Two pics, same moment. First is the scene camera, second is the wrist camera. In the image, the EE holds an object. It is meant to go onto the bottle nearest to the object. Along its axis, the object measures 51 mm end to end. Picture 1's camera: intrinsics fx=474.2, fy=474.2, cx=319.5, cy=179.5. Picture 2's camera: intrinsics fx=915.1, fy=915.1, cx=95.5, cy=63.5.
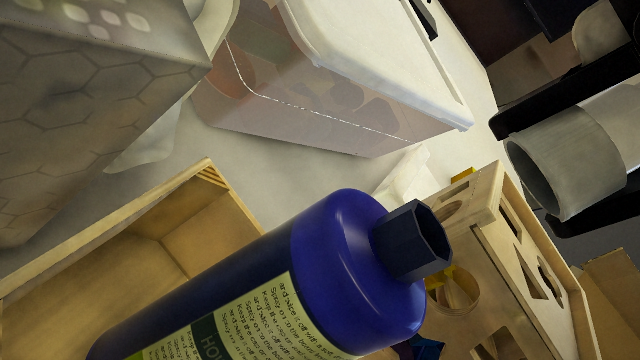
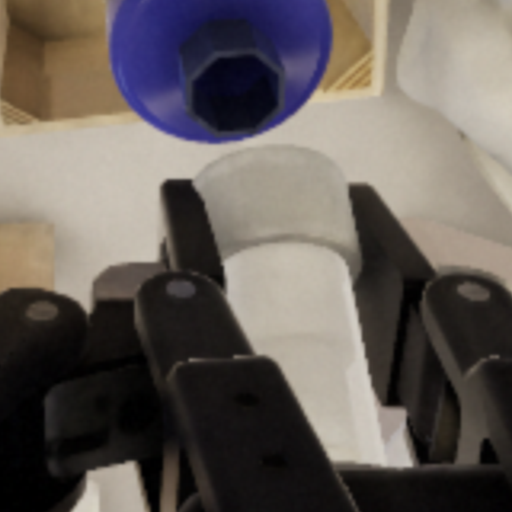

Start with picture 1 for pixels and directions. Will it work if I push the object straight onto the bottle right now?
No. Tilt the object's rear end 3.0° toward the bottom of the picture and 19.4° toward the viewer, pivoting on its leading end. Move the object 2 mm toward the viewer. Then slide it straight on.
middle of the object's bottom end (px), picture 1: (531, 178)
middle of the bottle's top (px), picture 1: (432, 231)
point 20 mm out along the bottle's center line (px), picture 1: (494, 200)
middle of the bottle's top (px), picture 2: (236, 94)
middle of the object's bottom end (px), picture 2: (266, 191)
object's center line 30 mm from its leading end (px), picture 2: (290, 351)
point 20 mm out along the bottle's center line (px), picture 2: (253, 147)
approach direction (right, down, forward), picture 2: [-0.03, -0.47, 0.88]
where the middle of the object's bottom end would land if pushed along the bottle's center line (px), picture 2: (237, 102)
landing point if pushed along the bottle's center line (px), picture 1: (433, 227)
